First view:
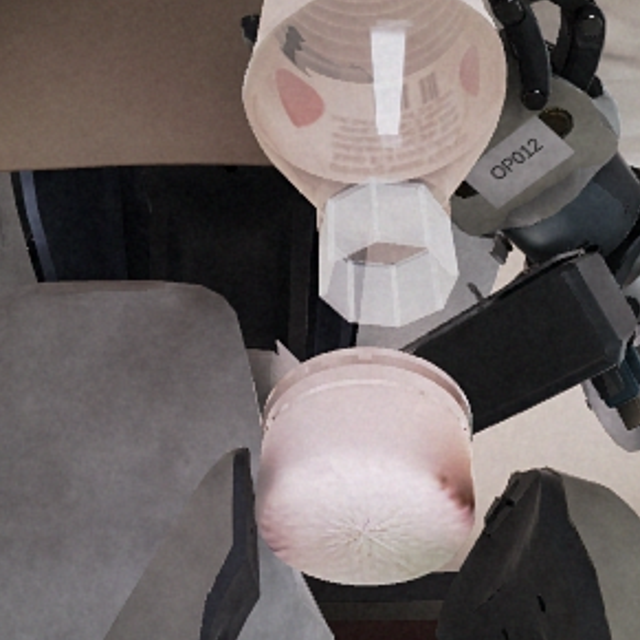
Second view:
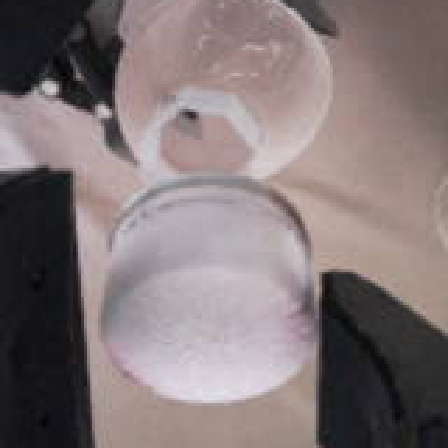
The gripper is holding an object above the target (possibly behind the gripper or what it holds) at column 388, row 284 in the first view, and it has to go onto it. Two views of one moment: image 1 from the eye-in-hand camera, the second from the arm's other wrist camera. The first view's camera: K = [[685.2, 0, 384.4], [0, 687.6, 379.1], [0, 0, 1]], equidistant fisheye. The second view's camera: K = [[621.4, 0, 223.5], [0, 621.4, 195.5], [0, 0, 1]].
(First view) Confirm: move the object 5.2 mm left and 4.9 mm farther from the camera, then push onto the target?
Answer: No. That move goes the wrong way. Swing the object's back end 2° right and 17° farther from the camera, pivoting on its leading end. Move the object 5.2 mm right and 4.9 mm farther from the camera. Then slide it straight on.
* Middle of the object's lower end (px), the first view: [367, 429]
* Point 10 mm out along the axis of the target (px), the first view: [391, 326]
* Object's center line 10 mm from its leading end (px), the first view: [366, 477]
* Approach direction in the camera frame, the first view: [-0.05, -0.84, 0.54]
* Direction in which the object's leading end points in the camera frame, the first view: [0.00, -0.66, 0.76]
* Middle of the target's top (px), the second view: [198, 164]
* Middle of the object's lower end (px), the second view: [209, 252]
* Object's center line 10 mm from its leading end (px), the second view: [208, 296]
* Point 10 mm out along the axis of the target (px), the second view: [192, 180]
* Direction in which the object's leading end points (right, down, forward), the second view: [-0.01, -0.61, 0.79]
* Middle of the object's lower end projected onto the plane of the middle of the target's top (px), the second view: [224, 182]
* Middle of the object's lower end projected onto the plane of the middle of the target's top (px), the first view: [360, 269]
